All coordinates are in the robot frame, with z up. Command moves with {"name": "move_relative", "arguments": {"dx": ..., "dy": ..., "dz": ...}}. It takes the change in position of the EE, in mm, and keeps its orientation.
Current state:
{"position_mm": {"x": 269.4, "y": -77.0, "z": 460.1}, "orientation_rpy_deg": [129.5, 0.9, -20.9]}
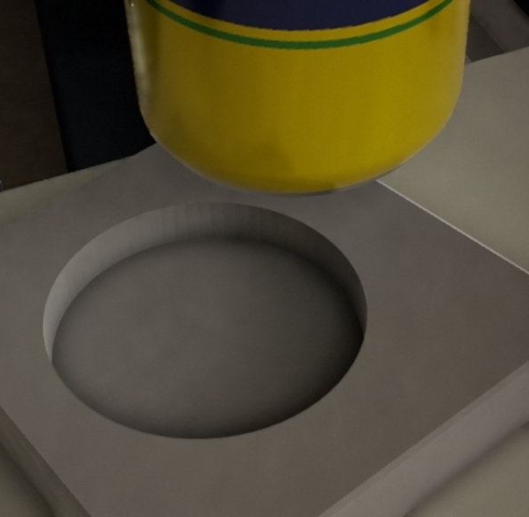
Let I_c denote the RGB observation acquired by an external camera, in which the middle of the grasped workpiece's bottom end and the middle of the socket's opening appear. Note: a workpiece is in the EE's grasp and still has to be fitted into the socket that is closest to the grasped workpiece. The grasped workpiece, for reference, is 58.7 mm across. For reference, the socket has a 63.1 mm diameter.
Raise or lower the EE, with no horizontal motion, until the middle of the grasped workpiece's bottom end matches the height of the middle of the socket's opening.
{"name": "move_relative", "arguments": {"dx": 0.0, "dy": 0.0, "dz": -27.1}}

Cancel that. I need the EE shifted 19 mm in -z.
{"name": "move_relative", "arguments": {"dx": 0.0, "dy": 0.0, "dz": -19.0}}
